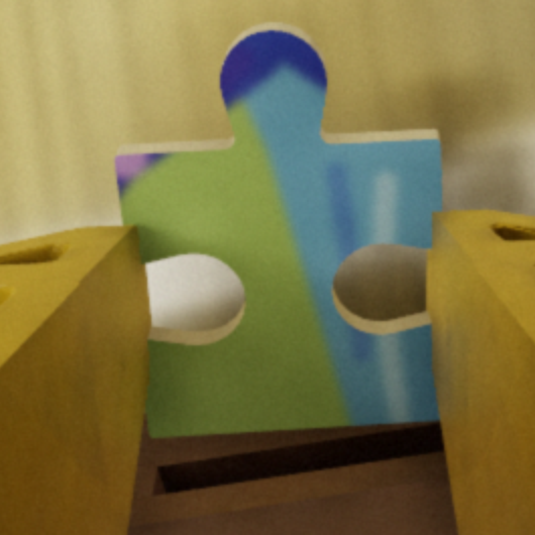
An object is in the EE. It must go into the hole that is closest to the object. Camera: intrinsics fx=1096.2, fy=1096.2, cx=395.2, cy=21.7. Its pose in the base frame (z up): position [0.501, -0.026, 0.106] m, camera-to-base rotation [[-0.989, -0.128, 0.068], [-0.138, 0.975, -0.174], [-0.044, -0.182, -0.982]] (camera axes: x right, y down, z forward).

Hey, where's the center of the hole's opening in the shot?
[304, 458]

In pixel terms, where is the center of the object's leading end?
[298, 421]

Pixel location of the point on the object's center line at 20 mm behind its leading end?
[285, 236]

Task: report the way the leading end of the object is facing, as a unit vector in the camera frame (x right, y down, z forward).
[0.03, 0.95, 0.33]

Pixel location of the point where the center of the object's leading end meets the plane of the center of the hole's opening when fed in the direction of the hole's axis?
[308, 461]

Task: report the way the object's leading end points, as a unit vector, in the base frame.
[-0.13, 0.86, -0.49]

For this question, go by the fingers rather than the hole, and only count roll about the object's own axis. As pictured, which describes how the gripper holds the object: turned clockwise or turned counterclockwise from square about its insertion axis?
It's held turned clockwise from square.

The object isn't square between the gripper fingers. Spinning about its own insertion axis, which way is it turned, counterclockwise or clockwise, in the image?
clockwise

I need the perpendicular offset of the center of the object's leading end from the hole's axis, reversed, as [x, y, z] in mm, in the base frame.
[0.4, -0.1, -0.4]

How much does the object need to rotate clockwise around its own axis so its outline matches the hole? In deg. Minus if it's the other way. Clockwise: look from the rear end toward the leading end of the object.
0.3

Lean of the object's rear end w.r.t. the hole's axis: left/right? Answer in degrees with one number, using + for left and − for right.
-7.4

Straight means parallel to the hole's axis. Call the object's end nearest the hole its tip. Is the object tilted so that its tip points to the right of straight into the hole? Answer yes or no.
no

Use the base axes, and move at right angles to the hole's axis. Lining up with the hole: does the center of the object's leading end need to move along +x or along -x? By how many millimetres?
0.4 mm +x

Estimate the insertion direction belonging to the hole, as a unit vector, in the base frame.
[-0.23, 0.80, -0.56]

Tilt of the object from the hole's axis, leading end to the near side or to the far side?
Near side
